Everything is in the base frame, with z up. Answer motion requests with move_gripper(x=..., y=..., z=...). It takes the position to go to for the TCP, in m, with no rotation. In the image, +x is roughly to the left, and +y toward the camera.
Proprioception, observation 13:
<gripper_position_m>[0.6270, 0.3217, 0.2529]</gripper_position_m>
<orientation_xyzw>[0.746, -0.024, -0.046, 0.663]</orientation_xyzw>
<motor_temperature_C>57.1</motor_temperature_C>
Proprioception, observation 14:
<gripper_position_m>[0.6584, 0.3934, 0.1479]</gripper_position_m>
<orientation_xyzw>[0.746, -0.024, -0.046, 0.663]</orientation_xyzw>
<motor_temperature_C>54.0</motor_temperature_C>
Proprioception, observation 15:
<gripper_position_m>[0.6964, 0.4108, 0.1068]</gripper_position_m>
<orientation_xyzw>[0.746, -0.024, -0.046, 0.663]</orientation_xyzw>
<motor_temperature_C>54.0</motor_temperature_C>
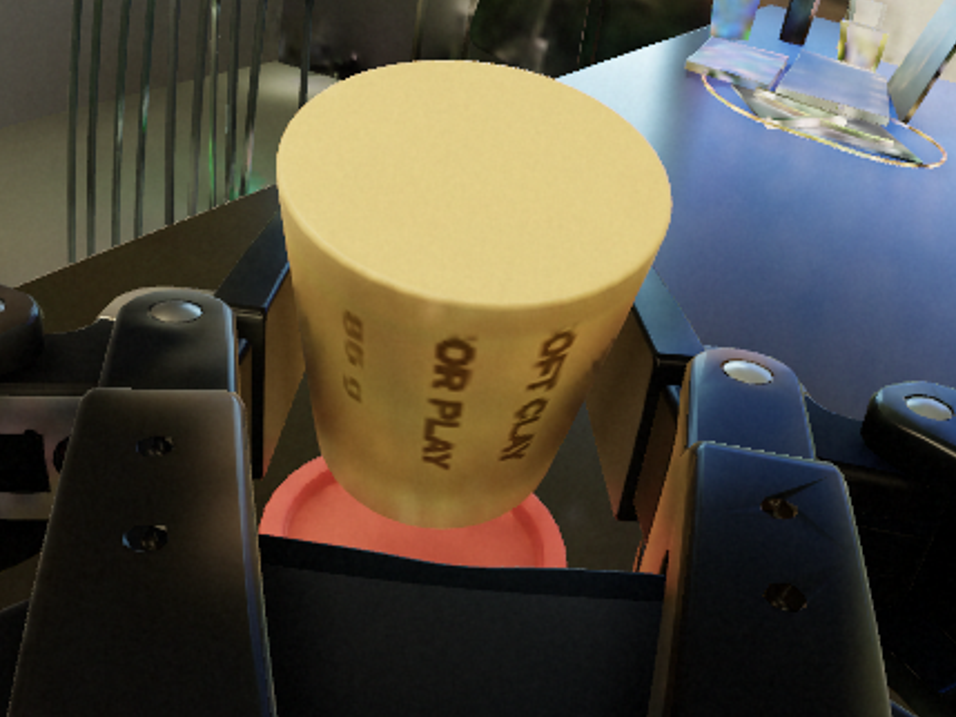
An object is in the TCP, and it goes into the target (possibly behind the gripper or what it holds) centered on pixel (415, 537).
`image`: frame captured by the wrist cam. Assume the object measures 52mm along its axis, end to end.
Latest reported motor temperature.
54.0 C
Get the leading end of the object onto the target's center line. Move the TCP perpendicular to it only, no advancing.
move_gripper(x=0.6965, y=0.4105, z=0.1068)
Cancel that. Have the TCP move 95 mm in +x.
move_gripper(x=0.7914, y=0.4108, z=0.1068)
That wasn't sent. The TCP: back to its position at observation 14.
move_gripper(x=0.6584, y=0.3934, z=0.1479)
